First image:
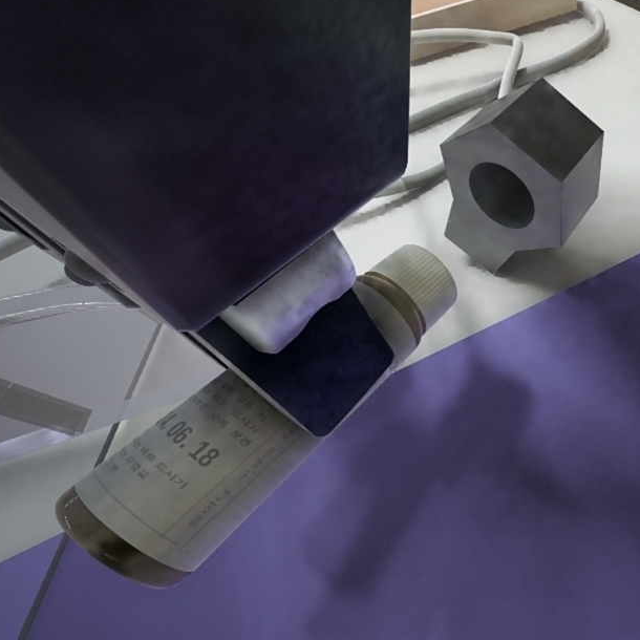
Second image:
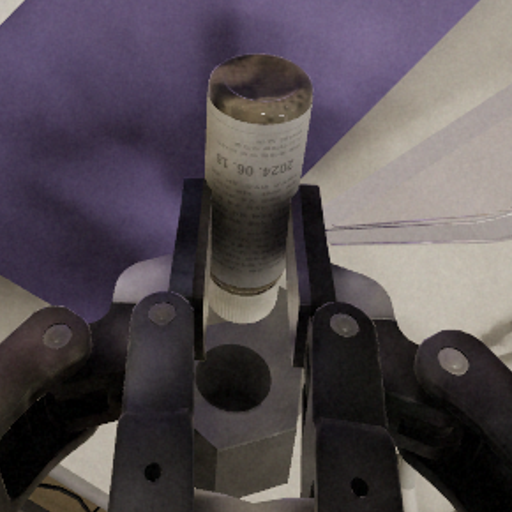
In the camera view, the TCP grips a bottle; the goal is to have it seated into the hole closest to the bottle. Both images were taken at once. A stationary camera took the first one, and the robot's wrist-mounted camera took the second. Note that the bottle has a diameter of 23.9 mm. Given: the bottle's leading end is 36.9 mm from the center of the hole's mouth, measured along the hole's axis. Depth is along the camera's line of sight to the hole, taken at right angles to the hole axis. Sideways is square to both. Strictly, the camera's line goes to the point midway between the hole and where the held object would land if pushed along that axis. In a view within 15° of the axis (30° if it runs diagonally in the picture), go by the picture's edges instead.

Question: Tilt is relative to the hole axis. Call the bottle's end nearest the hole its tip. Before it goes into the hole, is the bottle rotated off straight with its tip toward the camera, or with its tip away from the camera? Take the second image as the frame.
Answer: It's rotated with its tip away from the camera.

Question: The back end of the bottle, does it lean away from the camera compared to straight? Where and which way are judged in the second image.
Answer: No

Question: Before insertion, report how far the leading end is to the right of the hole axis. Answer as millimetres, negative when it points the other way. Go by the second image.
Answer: 0

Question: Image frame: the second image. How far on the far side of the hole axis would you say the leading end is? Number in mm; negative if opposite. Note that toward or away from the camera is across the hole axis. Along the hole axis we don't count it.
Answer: 0

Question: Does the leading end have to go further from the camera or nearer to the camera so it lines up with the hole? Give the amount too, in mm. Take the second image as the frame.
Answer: 0 mm
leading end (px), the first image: [428, 275]
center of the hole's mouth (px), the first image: [501, 197]
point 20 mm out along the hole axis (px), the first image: [464, 236]
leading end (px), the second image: [241, 293]
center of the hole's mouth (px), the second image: [233, 376]
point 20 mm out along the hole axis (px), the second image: [236, 333]
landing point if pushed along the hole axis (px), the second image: [234, 375]
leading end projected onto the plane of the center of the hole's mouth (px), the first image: [500, 198]

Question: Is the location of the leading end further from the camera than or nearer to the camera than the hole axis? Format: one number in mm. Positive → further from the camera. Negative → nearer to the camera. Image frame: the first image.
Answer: 1

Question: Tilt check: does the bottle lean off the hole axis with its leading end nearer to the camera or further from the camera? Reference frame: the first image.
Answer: further

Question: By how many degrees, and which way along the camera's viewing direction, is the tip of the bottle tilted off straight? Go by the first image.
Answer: 4.8° away from the camera
